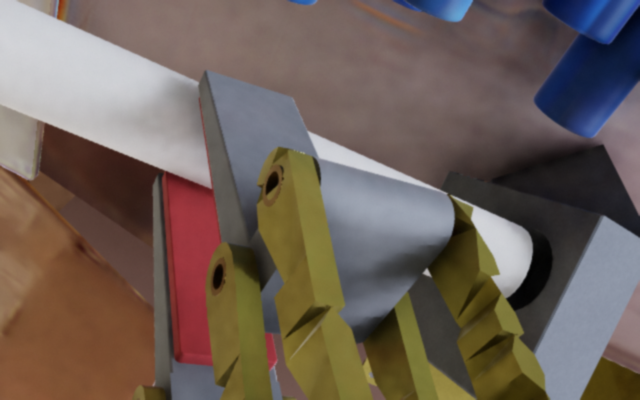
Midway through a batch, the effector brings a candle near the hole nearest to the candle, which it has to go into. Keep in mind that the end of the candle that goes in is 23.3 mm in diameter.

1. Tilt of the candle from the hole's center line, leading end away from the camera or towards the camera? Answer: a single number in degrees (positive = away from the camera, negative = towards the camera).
-11

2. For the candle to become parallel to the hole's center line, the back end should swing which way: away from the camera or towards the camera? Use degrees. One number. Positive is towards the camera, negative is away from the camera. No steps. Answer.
11
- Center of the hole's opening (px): [514, 268]
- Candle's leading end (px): [507, 264]
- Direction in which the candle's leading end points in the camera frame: [0.89, 0.37, 0.28]
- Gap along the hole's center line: 3 mm
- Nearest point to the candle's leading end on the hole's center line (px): [508, 265]
